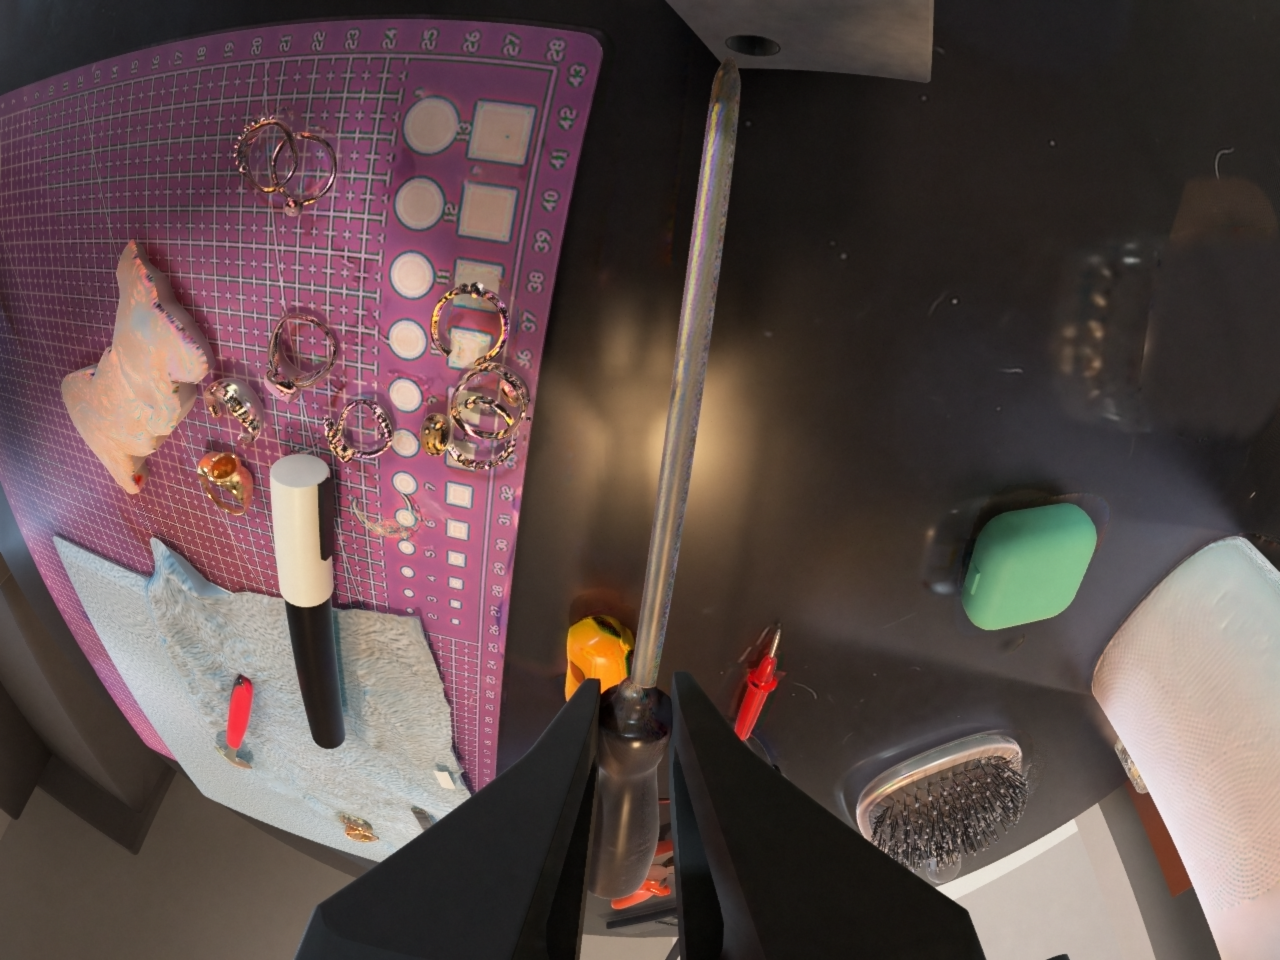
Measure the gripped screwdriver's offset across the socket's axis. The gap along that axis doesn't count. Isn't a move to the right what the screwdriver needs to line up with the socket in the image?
Yes

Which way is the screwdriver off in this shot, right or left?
It's off to the left.

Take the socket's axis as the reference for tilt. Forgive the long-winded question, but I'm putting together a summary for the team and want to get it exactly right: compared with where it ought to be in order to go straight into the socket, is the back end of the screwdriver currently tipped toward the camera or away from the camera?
Away

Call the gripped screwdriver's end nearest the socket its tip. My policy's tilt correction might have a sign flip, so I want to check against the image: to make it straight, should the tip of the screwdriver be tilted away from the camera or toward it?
The tip should be tilted away from the camera.

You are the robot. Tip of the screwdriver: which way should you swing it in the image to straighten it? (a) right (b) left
b

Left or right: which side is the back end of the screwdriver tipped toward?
Left

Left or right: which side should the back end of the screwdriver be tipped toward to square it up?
Right

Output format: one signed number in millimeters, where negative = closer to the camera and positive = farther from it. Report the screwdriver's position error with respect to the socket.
-5.5

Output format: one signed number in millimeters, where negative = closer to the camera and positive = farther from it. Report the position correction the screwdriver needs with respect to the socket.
5.5
